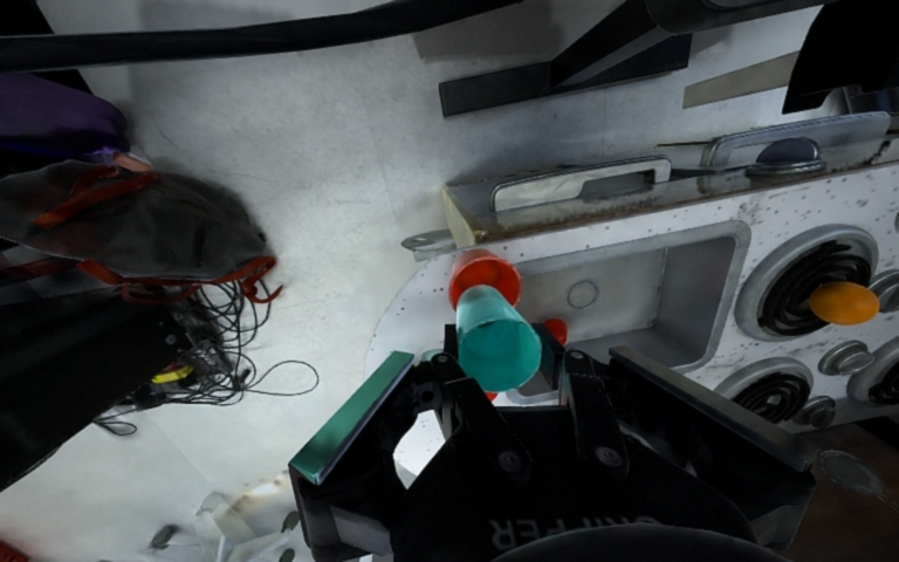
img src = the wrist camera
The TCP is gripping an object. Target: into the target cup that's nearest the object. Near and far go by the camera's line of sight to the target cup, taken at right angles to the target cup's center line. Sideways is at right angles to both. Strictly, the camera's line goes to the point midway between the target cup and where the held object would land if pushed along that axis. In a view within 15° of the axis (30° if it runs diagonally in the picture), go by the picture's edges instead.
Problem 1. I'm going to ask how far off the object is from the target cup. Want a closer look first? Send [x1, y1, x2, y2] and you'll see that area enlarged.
[380, 240, 540, 400]
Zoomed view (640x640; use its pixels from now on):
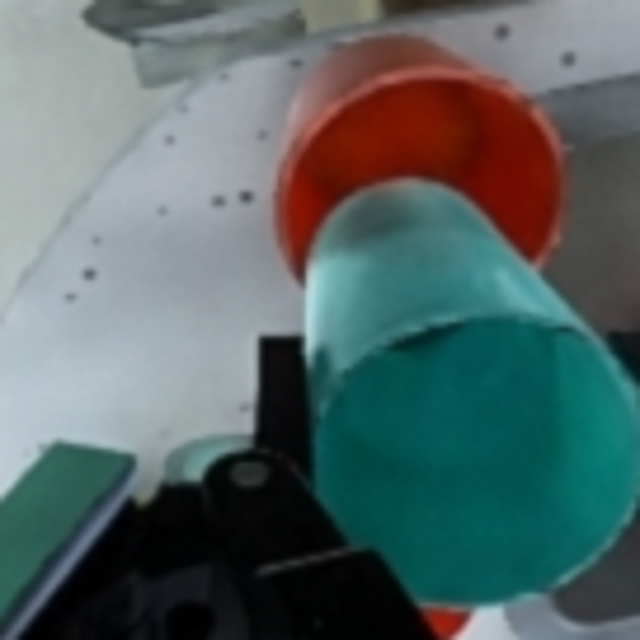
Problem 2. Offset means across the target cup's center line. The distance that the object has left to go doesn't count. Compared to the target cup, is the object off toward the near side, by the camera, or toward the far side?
Toward the far side, 7 mm.
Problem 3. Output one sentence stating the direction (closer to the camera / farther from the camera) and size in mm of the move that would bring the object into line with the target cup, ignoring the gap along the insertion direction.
Move it 7 mm closer to the camera.
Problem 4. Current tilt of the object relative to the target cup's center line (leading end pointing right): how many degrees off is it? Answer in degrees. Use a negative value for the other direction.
0
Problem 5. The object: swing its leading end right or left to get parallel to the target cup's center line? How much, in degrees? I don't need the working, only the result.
0°
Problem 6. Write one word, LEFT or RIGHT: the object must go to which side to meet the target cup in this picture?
RIGHT
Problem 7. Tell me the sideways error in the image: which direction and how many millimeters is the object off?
Left, 8 mm
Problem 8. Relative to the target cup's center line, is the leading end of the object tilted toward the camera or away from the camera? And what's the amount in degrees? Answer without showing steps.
away, 5°
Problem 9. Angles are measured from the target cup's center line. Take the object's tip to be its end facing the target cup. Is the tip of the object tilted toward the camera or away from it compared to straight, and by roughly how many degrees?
Away from the camera, 5°
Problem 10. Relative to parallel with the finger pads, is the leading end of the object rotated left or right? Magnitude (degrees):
left, 2°
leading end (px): (402,265)
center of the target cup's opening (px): (424,207)
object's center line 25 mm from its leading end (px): (424,326)
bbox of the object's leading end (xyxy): [306, 177, 496, 348]
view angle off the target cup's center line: 30°
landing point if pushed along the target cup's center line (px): (397,252)
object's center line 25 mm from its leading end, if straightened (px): (429,337)
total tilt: 5°
